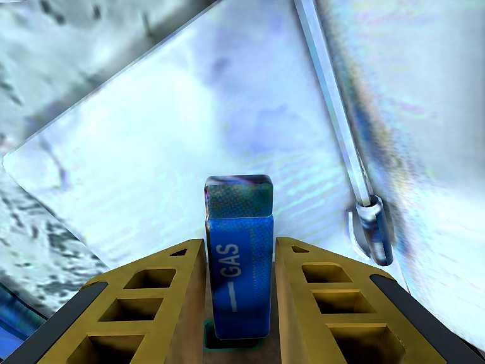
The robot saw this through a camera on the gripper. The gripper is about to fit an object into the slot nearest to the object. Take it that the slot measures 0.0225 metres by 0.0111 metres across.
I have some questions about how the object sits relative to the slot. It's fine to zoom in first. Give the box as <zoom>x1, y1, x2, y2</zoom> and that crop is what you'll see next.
<zoom>120, 84, 400, 364</zoom>
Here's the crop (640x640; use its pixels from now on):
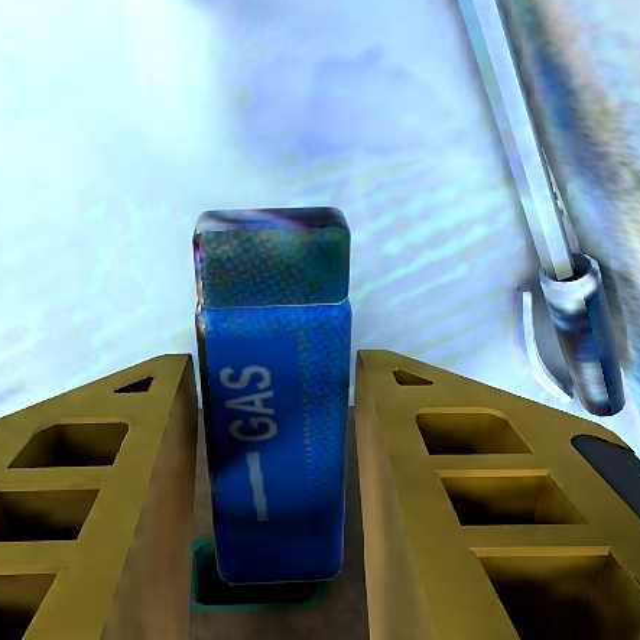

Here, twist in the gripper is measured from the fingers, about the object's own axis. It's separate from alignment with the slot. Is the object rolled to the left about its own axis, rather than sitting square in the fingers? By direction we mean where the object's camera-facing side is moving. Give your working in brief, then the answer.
Across its leading end, its midline runs from (220, 565) to (338, 560)
Square in the fingers, that would run from (221, 563) to (338, 561)
So it's rolled about 2° to the right
So: no

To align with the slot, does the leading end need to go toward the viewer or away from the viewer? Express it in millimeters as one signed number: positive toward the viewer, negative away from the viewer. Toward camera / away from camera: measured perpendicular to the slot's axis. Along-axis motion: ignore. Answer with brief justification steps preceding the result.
Leading end at (279, 562), slot at (253, 571)
Gap along the axis ≈ 2.8 mm
Pushed straight in, it lands at (279, 571)
Its miss has a component of 1.3 px toward the viewer
Scale that way ≈ 5.61 px/mm
Offset = 1.3 / 5.61 = 0.2 mm
So: -0.2

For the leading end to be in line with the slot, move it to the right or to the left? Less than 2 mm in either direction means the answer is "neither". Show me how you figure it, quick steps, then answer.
Leading end at (279, 562), slot at (253, 571)
Gap along the axis ≈ 2.8 mm
Pushed straight in, it lands at (279, 571)
Its miss has a component of 26.2 px to the right
Scale that way ≈ 5.59 px/mm
Offset = 26.2 / 5.59 = 4.7 mm
So: left

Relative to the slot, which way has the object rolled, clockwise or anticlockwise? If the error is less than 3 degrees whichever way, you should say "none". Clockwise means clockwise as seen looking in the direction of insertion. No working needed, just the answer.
none

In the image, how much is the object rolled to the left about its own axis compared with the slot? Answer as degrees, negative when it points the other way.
-1

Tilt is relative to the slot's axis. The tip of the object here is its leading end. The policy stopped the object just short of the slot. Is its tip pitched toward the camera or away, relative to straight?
Its tip is pitched toward the camera.

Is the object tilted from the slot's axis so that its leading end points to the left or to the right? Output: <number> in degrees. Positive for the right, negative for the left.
1
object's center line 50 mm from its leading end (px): (273, 324)
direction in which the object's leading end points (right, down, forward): [0.02, 0.91, 0.41]
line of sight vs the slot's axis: 30 degrees
